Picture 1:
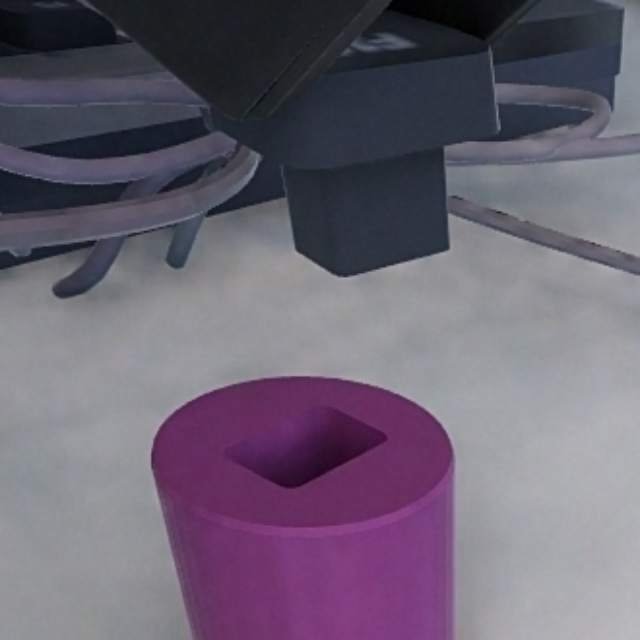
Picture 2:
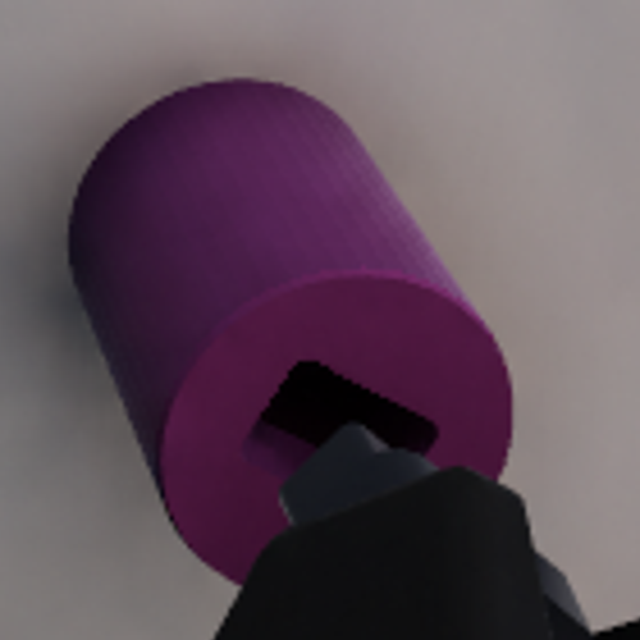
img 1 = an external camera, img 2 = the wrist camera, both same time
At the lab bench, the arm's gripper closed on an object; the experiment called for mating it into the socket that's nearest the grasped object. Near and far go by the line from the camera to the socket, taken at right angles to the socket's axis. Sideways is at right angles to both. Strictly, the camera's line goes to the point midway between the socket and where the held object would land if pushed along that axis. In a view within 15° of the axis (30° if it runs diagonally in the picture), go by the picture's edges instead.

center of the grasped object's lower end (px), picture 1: x=374, y=247
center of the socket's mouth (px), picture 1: x=308, y=444
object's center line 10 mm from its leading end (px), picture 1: x=354, y=71
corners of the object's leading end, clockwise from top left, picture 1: x=289, y=247, x=404, y=219, x=455, y=248, x=340, y=279
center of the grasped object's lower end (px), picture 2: x=368, y=501
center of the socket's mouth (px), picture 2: x=339, y=441
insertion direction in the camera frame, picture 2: [-0.23, -0.29, 0.93]
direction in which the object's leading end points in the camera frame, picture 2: [-0.24, -0.34, 0.91]
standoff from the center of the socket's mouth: 13.5 mm
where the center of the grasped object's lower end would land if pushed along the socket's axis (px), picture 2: x=296, y=367
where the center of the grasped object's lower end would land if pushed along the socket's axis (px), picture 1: x=384, y=434
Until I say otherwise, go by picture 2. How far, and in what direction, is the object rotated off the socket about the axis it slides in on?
12 degrees clockwise
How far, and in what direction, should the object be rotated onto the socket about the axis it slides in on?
12 degrees counterclockwise
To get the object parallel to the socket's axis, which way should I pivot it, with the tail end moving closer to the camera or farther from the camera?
closer
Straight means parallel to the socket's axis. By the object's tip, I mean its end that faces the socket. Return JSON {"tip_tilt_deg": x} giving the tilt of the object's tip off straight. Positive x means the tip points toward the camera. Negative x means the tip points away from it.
{"tip_tilt_deg": 3}
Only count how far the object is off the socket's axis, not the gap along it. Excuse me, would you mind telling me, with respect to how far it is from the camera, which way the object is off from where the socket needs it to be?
Too near the camera
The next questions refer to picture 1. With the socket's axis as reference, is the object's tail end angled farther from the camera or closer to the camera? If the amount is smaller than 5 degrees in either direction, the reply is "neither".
neither
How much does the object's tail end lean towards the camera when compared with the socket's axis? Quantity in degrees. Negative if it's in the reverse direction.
0
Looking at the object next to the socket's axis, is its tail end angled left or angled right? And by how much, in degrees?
3 degrees left
